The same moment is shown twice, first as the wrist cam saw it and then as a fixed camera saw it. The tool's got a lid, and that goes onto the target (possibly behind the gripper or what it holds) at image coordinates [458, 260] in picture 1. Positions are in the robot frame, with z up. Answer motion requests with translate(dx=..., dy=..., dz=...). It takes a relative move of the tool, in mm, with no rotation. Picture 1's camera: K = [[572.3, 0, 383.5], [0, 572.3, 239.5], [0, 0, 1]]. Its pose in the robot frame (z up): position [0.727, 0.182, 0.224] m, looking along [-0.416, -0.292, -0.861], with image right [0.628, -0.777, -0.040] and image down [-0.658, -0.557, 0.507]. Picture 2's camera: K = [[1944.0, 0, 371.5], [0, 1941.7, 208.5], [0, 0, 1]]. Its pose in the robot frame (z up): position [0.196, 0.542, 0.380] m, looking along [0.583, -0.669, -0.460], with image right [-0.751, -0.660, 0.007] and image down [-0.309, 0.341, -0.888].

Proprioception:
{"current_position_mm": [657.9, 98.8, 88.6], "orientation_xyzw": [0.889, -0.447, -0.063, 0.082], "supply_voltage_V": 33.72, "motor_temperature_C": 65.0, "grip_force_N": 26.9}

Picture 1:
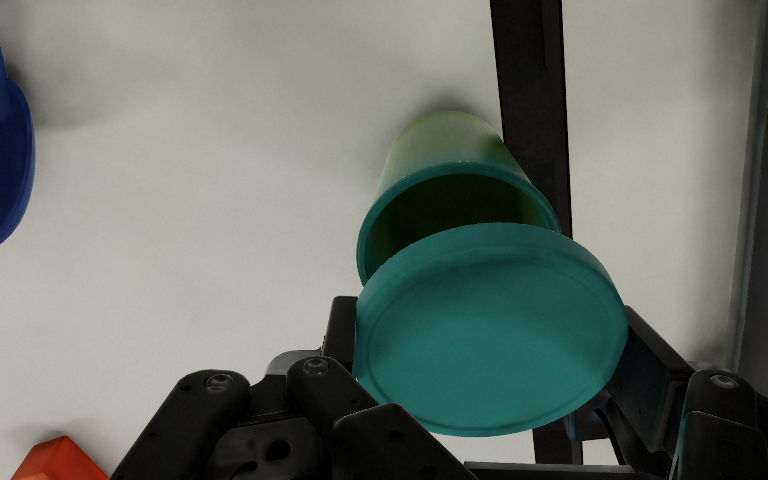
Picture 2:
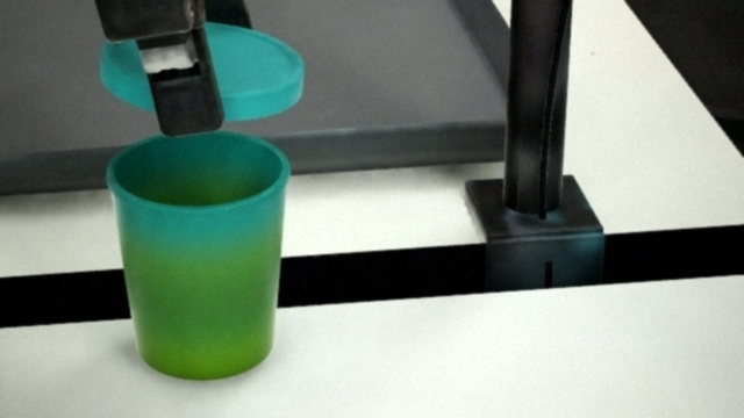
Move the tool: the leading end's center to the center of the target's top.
translate(dx=-1.4, dy=4.5, dz=-32.2)
